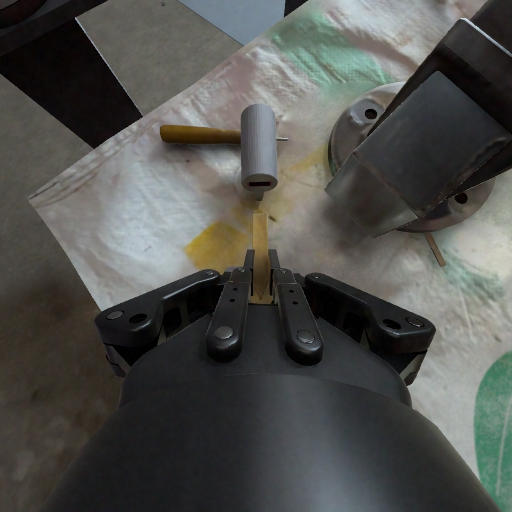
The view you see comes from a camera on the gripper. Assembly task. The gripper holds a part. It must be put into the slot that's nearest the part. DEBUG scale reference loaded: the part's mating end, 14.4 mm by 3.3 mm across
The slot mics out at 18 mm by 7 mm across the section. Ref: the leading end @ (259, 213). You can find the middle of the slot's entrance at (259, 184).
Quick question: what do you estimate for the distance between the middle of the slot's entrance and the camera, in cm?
17.3 cm

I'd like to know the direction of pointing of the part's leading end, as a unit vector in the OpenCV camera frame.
[-0.01, -0.99, 0.15]

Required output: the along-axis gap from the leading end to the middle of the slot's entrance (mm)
23.0

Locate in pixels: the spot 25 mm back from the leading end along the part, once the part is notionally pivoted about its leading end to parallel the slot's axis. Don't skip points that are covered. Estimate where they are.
(260, 241)

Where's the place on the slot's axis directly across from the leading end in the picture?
(260, 209)

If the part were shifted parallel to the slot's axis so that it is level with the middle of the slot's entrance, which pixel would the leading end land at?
(259, 189)

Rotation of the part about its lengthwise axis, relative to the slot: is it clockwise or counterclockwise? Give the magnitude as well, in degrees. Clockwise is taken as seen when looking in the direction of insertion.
Hard to tell from this view: somewhere between 0.0° and 28.0° counterclockwise. I'd look again from closer, or from another side.

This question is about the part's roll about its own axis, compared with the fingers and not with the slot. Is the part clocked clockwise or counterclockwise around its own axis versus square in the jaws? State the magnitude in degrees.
Unclear from this view: probably between 4.0° counterclockwise and 32.0° counterclockwise. A closer look or another angle would help.

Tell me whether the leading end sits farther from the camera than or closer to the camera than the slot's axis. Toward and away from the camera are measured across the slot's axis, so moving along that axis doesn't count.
Farther

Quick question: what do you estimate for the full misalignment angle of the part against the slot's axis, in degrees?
1.5
